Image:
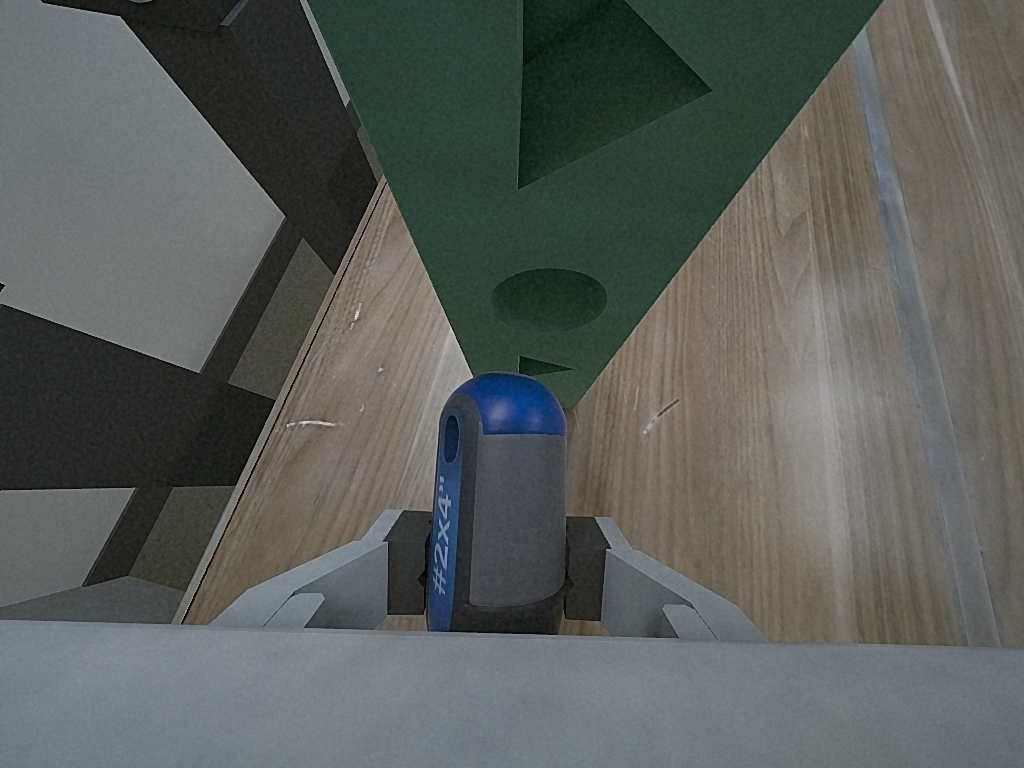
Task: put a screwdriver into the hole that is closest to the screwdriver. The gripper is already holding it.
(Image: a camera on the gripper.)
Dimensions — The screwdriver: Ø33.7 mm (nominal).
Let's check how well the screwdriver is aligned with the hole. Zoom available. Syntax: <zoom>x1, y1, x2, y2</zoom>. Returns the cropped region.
<zoom>210, 100, 800, 690</zoom>
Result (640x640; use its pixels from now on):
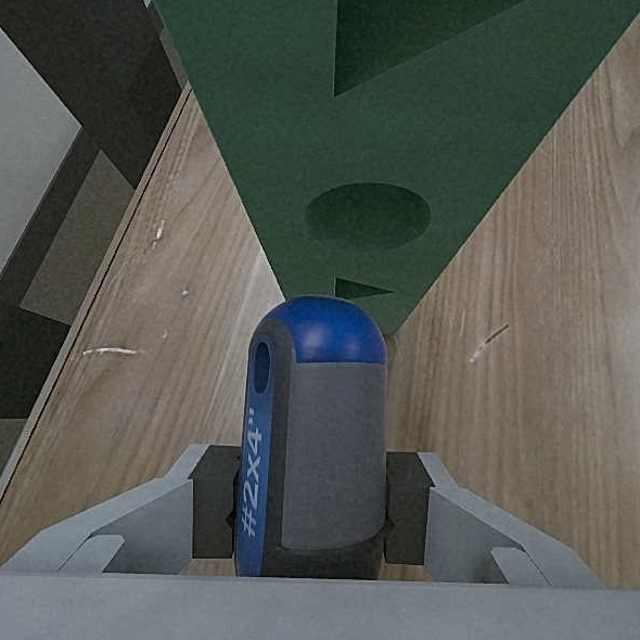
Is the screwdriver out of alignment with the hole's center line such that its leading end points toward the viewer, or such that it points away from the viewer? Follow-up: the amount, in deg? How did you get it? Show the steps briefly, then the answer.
Leading end at (320, 298)
50 mm back along its center line: (311, 511)
If it were straight, that would be at (310, 521)
The difference has a component of 8.2 px away from the viewer
At about 1.37 px/mm, that's 8.2 / 1.37 = 6.0 mm
Its rear end leans asin(6.0 / 50) = 7° that way, so its leading end points toward the viewer
So: 7 degrees toward
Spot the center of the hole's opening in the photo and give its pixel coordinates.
(365, 223)
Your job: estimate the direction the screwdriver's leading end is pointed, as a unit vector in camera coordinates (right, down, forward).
[0.04, -0.98, 0.18]
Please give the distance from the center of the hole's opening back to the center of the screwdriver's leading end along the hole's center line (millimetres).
22.3
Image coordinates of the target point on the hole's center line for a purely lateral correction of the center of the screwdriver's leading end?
(365, 300)
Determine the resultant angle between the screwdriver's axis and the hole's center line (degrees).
7
